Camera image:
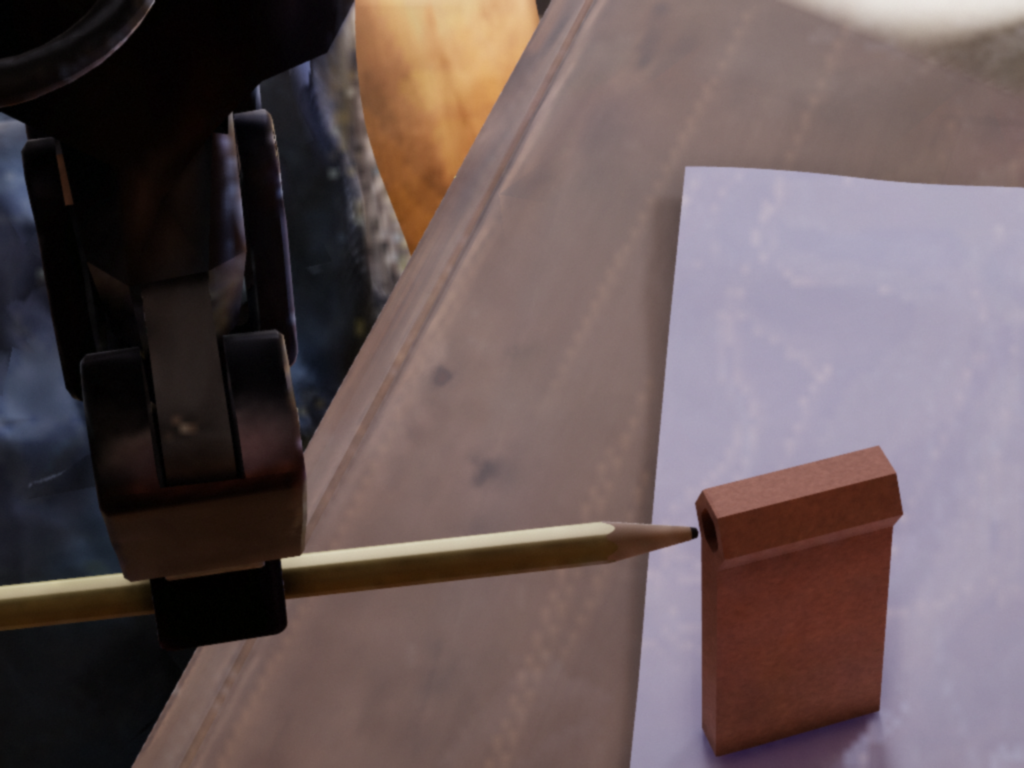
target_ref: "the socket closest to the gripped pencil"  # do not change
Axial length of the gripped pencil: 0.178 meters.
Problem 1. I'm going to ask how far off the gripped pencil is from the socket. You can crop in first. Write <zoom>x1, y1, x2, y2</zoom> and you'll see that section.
<zoom>510, 400, 740, 630</zoom>
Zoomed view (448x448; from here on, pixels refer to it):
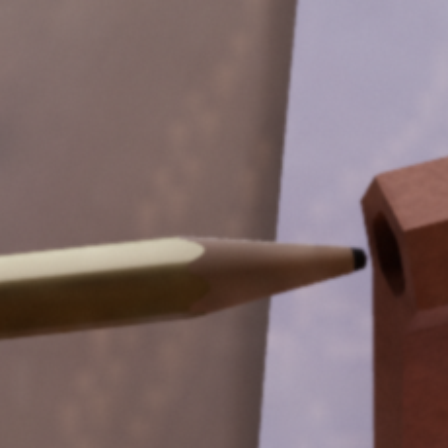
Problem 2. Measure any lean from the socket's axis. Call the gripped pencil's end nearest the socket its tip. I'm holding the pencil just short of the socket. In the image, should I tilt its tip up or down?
Up
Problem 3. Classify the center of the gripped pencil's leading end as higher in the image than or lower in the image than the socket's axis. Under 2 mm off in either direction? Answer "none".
none
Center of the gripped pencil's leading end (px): x=367, y=258
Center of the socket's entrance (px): x=388, y=255
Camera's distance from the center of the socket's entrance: 44.0 cm
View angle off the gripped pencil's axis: 75°
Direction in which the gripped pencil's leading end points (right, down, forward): [0.98, -0.09, 0.19]
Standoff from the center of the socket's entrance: 1.8 mm
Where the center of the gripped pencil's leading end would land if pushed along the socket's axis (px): x=386, y=253
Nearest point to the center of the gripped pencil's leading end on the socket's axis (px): x=369, y=260
